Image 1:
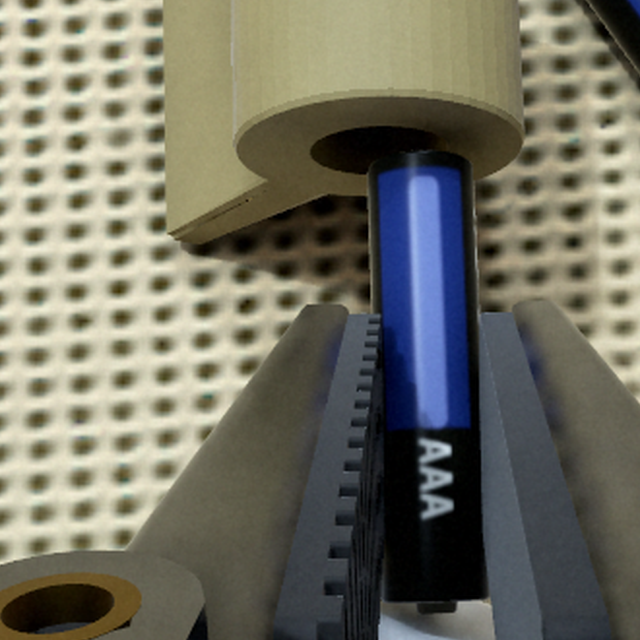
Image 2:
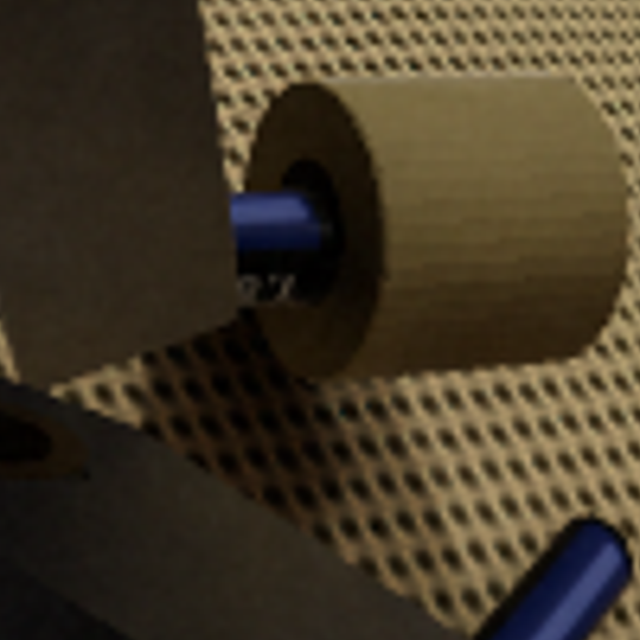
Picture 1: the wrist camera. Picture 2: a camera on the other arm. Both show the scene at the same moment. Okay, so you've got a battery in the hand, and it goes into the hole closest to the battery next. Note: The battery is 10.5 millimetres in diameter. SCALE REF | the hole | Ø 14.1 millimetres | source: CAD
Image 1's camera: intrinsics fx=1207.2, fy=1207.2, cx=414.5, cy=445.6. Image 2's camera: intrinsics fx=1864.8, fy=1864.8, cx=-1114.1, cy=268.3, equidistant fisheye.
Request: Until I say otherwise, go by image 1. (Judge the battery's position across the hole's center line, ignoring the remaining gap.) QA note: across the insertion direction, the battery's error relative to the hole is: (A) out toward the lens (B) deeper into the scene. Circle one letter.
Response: A
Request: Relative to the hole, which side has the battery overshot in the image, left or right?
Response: Right
